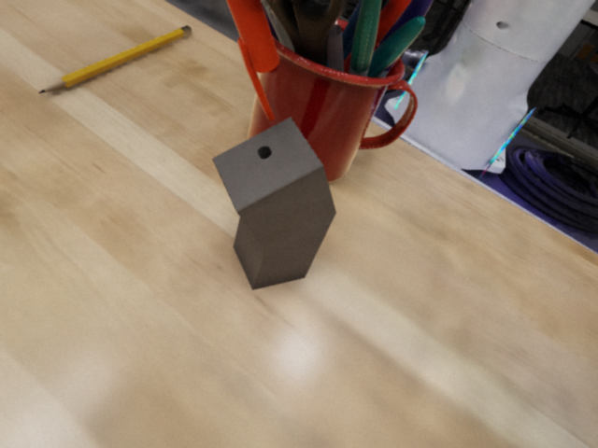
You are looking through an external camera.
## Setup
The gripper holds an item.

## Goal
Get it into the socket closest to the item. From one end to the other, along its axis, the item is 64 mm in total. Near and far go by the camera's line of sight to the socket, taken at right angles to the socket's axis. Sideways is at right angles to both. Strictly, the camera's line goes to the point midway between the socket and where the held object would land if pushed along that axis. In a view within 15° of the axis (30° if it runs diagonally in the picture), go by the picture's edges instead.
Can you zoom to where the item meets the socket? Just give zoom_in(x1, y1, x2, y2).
zoom_in(180, 40, 320, 180)
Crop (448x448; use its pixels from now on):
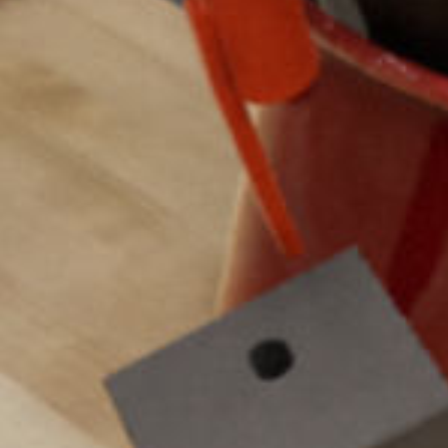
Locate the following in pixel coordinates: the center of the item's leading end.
x=294, y=253
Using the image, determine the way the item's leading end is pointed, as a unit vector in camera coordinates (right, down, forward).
[0.22, 0.47, 0.86]
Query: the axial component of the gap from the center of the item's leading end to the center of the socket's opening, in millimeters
6.6 mm
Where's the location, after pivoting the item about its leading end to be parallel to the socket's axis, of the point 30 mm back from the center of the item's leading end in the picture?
x=208, y=39
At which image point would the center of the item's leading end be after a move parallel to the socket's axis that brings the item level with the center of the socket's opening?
x=309, y=290
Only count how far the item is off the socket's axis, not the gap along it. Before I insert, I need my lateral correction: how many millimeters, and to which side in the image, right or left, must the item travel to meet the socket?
7.5 mm, left
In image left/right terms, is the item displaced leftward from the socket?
No
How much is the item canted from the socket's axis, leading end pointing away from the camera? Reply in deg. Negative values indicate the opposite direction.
-1
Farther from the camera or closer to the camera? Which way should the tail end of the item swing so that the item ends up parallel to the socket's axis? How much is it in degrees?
closer, 1 degree
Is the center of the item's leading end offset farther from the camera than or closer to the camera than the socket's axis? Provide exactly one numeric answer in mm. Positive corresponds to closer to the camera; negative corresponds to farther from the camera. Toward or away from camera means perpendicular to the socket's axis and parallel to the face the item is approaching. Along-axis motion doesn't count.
-7.7
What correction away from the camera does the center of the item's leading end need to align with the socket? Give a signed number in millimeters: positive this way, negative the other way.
-7.7
